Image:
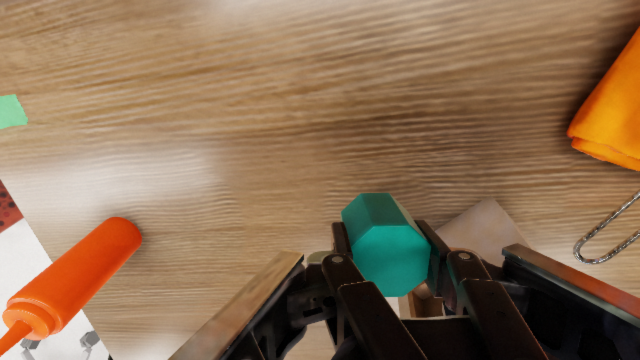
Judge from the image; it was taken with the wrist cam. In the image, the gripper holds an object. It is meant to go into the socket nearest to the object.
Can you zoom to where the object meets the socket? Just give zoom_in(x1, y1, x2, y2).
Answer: zoom_in(320, 130, 550, 360)
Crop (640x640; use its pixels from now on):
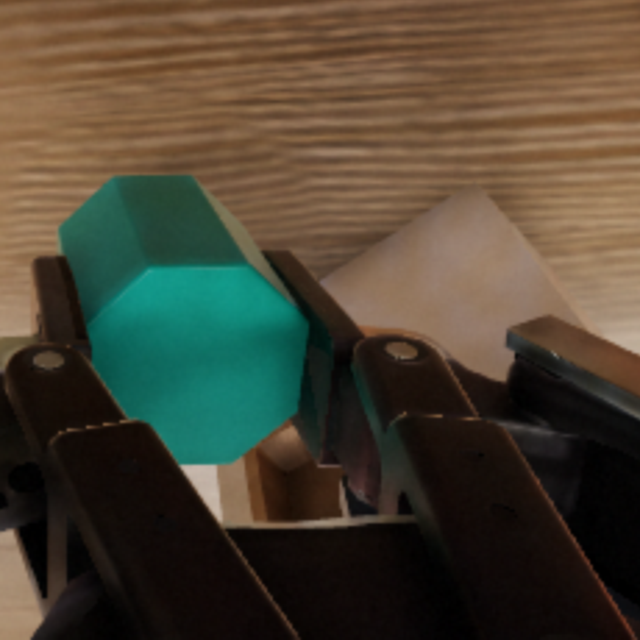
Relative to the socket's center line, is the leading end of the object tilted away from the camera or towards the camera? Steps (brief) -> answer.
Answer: If it were straight, the object would be seen about 57° from end-on
It's seen about 56° from end-on
Its tail end leans 57 - 56 = 1° towards the camera, so its leading end points away from the camera
Final answer: Away
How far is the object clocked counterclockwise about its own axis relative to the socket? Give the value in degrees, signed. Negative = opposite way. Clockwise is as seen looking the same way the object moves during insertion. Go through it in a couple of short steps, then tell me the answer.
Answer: Across its leading end, its midline runs from [197, 399] to [271, 338]
Matched to the socket, that would run from [195, 393] to [274, 344]
So it's rolled about 11° counterclockwise
Final answer: 11
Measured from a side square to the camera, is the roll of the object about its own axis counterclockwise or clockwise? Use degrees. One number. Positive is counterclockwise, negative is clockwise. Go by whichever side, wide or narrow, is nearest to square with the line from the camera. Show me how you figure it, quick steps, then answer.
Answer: Across its leading end, its midline runs from [197, 399] to [271, 338]
Square to the camera, that would run from [201, 405] to [267, 333]
So it's rolled about 13° clockwise
Final answer: -13
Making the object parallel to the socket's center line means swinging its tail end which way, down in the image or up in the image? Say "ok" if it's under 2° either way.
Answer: ok
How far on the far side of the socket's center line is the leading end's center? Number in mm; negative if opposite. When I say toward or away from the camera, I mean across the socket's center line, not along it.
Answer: -2.4
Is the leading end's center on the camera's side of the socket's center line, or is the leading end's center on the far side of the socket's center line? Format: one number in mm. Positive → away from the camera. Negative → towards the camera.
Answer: -2.4
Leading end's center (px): [234, 369]
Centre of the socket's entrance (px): [349, 481]
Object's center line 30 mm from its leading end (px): [125, 269]
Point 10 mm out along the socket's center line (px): [318, 451]
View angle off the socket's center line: 49°
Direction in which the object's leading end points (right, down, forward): [0.71, 0.66, 0.23]
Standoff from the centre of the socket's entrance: 37.2 mm
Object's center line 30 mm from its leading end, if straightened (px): [126, 266]
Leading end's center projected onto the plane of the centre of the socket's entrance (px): [357, 486]
